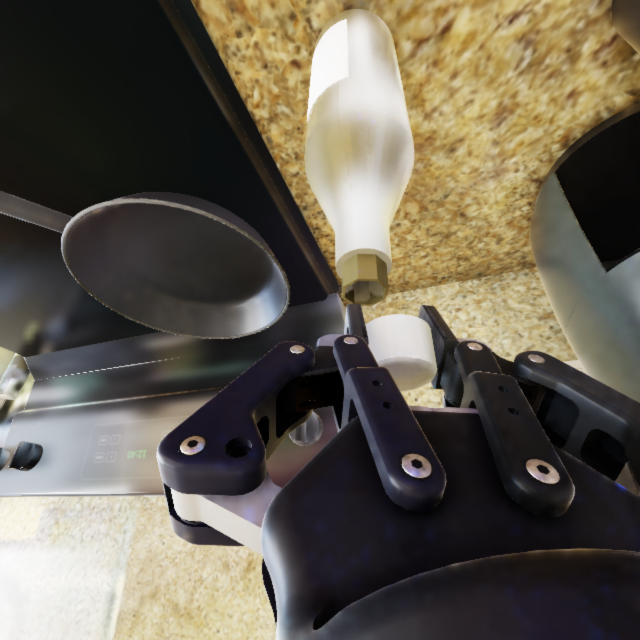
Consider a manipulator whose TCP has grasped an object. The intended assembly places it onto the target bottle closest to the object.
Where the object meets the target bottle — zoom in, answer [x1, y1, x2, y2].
[280, 180, 490, 390]
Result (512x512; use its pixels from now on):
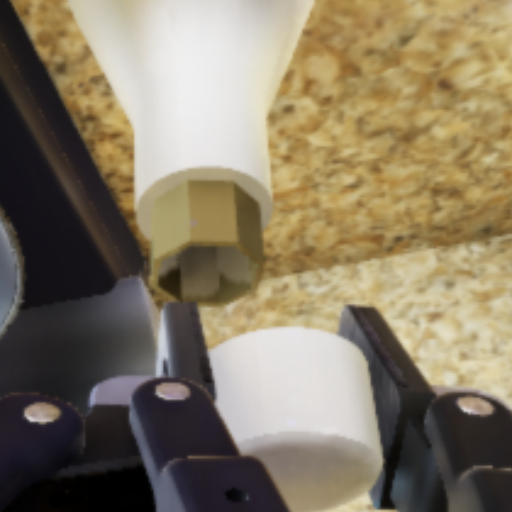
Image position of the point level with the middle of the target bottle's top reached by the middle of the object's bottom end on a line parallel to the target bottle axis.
(263, 228)
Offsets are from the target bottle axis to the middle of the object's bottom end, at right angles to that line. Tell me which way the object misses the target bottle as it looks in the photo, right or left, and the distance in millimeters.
Right, 12.3 millimeters
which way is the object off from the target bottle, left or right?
right
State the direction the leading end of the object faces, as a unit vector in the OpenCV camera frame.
[0.03, -0.80, 0.59]
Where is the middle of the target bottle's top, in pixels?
(206, 275)
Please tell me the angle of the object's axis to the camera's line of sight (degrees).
57
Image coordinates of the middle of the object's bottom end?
(278, 379)
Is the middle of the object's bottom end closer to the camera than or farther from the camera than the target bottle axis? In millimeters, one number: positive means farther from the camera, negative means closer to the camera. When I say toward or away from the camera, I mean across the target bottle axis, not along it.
-14.2
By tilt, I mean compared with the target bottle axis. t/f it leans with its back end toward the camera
true
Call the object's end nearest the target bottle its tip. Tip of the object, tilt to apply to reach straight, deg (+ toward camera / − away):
4°
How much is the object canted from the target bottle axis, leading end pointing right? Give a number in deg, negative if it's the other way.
-1
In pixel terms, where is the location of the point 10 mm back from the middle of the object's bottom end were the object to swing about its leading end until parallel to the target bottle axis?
(283, 430)
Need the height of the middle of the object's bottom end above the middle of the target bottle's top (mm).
34.8
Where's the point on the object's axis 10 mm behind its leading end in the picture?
(283, 428)
